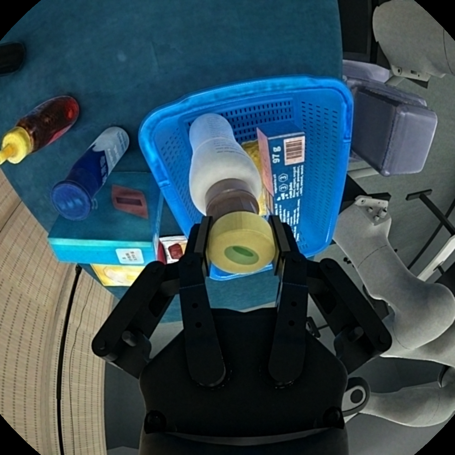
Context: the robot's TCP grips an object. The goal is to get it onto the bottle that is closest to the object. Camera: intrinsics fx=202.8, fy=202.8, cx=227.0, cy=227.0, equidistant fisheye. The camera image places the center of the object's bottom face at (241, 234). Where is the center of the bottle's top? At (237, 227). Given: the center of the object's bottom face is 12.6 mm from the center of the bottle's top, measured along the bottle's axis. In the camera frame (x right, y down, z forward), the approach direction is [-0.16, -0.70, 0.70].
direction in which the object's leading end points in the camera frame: [0.02, -0.67, 0.75]
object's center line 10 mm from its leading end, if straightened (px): (244, 246)
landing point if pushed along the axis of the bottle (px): (237, 221)
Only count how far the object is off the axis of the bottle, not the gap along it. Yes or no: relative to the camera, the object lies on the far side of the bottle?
No
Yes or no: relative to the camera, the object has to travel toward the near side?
No
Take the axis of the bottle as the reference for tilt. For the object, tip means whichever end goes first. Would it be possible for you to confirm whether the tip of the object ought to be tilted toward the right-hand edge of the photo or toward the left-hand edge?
It ought to be tilted toward the left-hand edge.
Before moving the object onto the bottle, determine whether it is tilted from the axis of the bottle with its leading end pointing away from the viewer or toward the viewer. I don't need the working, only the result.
away
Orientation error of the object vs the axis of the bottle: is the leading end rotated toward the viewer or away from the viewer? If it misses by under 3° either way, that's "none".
away
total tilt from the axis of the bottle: 11°
